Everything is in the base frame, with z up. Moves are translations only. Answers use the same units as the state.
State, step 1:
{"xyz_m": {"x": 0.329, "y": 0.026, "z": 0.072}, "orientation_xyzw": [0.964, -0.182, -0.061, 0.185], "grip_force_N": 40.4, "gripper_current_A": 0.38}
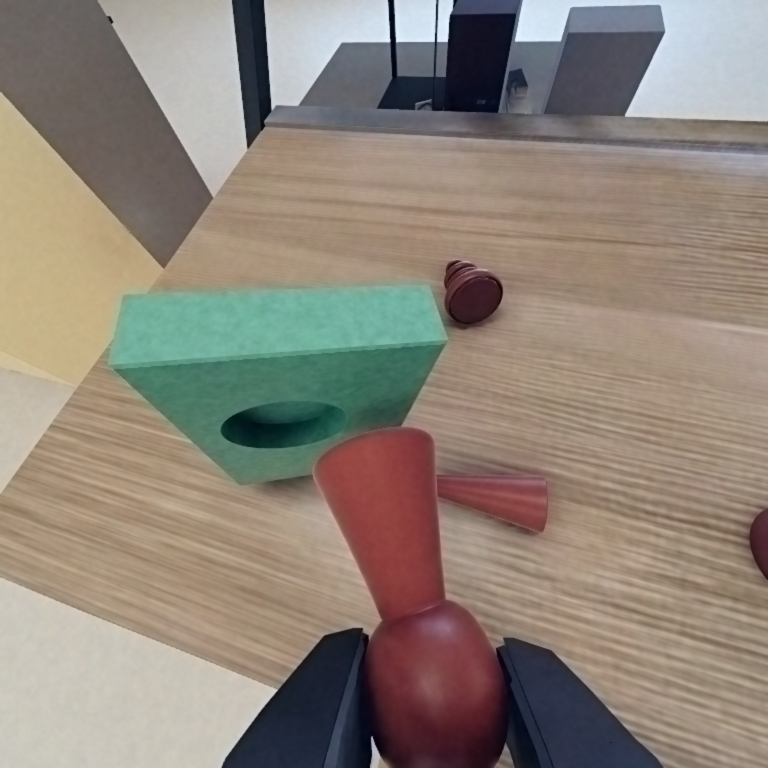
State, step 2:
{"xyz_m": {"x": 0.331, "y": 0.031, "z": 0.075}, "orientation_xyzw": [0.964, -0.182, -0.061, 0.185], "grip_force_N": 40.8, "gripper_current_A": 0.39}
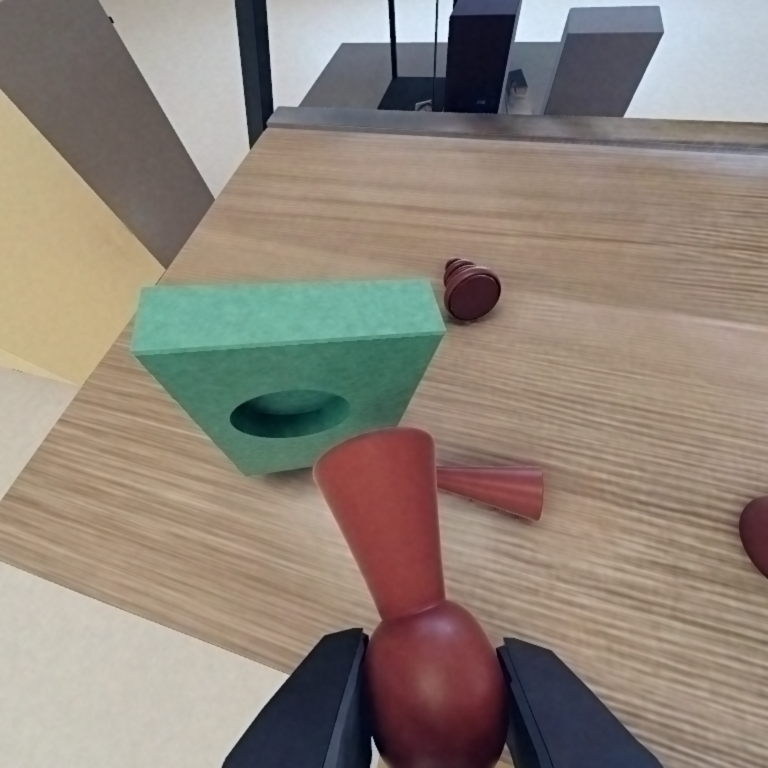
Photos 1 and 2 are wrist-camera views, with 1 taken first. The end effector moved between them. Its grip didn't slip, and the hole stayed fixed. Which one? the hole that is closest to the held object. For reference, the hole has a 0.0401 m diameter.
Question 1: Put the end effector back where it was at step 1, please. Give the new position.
{"x": 0.329, "y": 0.026, "z": 0.072}
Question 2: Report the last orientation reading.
[0.964, -0.182, -0.061, 0.185]
